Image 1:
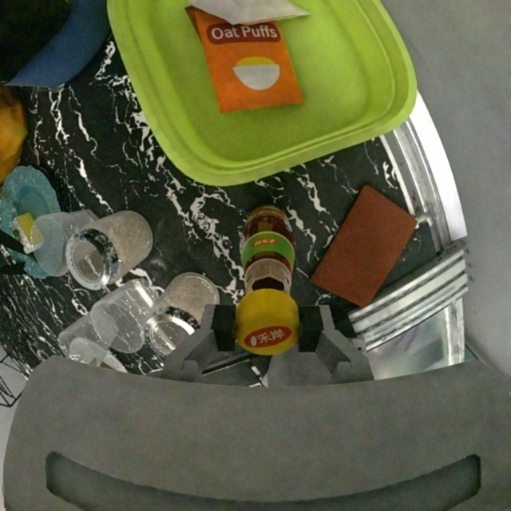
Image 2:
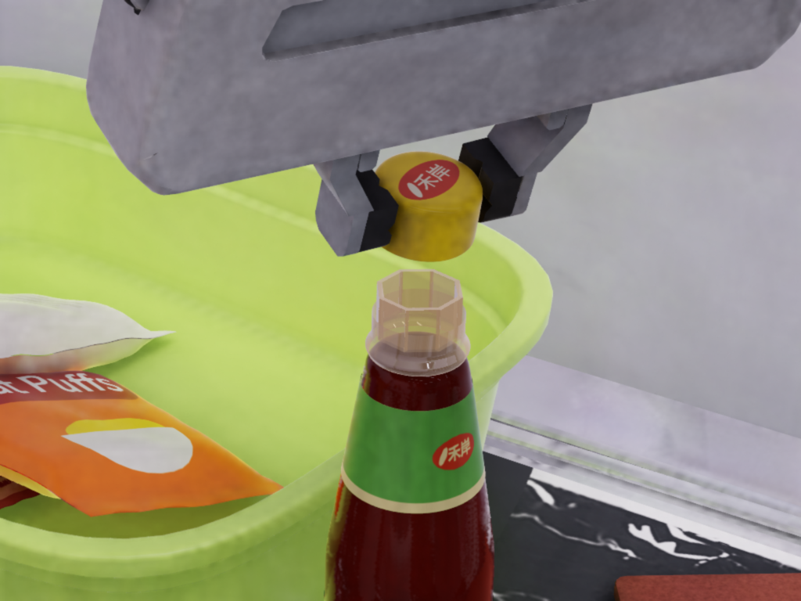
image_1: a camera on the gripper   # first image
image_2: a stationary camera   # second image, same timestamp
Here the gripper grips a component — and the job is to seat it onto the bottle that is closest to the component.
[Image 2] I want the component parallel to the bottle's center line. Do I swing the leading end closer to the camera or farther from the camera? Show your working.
If it were straight, the component would be seen about 62° from end-on
It's seen about 54° from end-on
Its back end leans 62 - 54 = 8° closer to the camera, so its leading end points farther from the camera
Answer: closer
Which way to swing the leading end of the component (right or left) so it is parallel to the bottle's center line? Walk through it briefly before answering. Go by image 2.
Leading end at (420, 228)
10 mm back along its center line: (425, 199)
If it were straight, that would be at (421, 196)
The difference has a component of 3.9 px right
At about 3.59 px/mm, that's 3.9 / 3.59 = 1.1 mm
Its back end leans asin(1.1 / 10) = 6° that way, so its leading end points left
Answer: right
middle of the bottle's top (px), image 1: (267, 294)
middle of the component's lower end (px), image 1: (267, 312)
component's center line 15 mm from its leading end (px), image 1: (267, 334)
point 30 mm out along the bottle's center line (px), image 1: (267, 324)
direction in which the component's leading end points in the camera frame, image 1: [0.03, -0.50, 0.86]
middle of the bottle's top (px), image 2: (419, 289)
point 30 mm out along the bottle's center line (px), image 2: (422, 195)
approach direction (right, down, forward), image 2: [-0.03, 0.87, 0.50]
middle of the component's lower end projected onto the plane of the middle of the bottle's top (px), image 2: (418, 289)
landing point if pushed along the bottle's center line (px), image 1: (267, 294)
